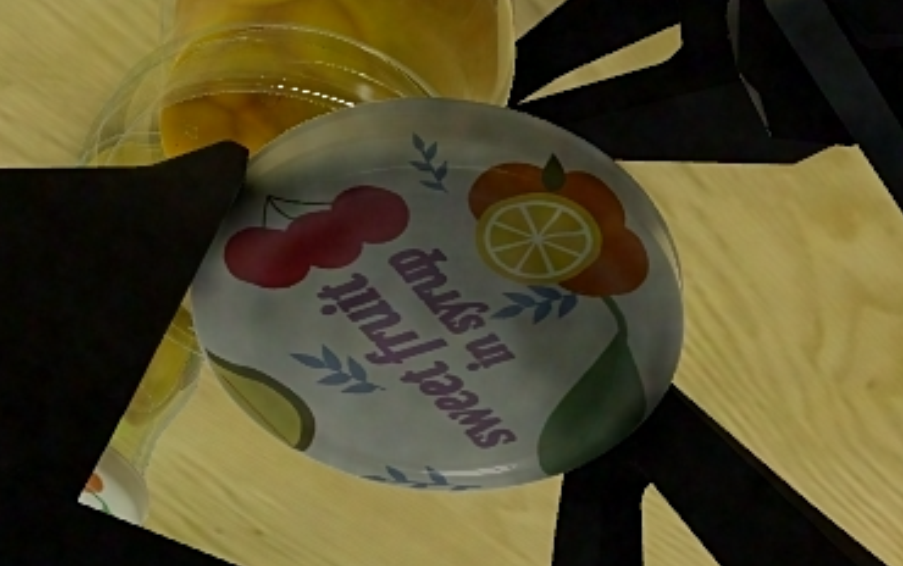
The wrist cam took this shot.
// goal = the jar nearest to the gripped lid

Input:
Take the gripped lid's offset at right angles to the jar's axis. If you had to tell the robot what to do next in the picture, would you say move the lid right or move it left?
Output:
I'd say move it left.
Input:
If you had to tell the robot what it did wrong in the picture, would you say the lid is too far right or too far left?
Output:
I'd say it's too far right.
